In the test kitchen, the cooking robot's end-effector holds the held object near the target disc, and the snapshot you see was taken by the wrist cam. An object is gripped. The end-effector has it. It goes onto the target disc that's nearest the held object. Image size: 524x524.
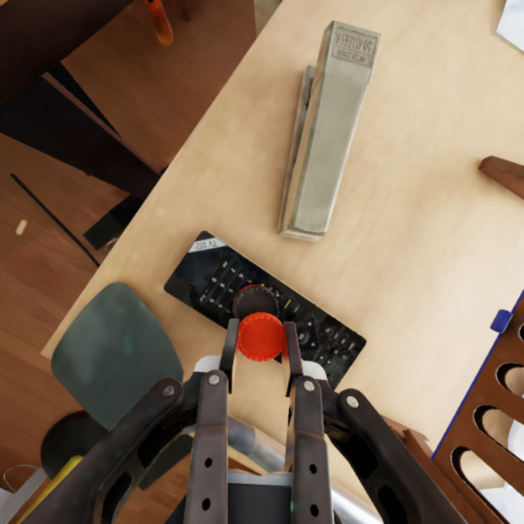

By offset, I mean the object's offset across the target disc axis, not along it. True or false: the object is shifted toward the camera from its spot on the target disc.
False
